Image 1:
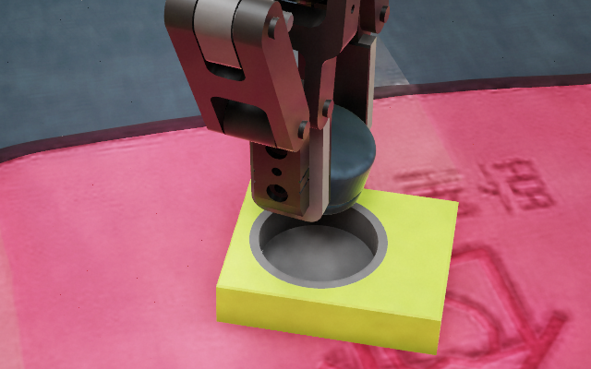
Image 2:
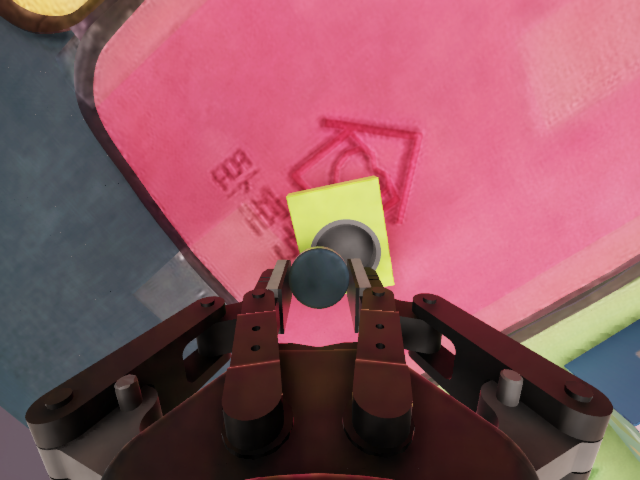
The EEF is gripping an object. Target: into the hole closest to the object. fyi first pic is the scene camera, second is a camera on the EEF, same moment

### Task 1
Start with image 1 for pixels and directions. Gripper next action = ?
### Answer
Tilt the object's back end 14 degrees left and 6 degrees farther from the camera, pivoting on its leading end. Move the object 3.1 mm right and 17.2 mm closer to the camera. Then slide it straight in.

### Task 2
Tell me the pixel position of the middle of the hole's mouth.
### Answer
[318, 239]

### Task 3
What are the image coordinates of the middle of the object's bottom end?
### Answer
[311, 175]

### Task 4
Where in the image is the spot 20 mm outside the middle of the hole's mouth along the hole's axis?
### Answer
[321, 188]

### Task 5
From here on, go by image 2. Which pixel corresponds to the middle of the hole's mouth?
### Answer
[345, 253]

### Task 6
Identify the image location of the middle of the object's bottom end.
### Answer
[319, 274]

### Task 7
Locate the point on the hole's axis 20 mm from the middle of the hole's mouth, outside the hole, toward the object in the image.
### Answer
[348, 266]

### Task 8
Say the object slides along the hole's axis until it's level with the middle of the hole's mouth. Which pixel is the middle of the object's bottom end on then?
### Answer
[319, 267]

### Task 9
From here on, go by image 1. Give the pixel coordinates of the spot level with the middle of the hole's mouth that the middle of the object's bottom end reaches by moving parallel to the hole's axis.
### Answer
[310, 200]

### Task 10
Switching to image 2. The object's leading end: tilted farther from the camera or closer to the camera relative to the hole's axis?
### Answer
Farther

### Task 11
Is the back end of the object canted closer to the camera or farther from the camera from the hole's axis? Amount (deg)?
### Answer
15 degrees closer

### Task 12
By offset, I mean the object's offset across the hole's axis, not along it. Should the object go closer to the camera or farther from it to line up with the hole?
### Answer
Closer
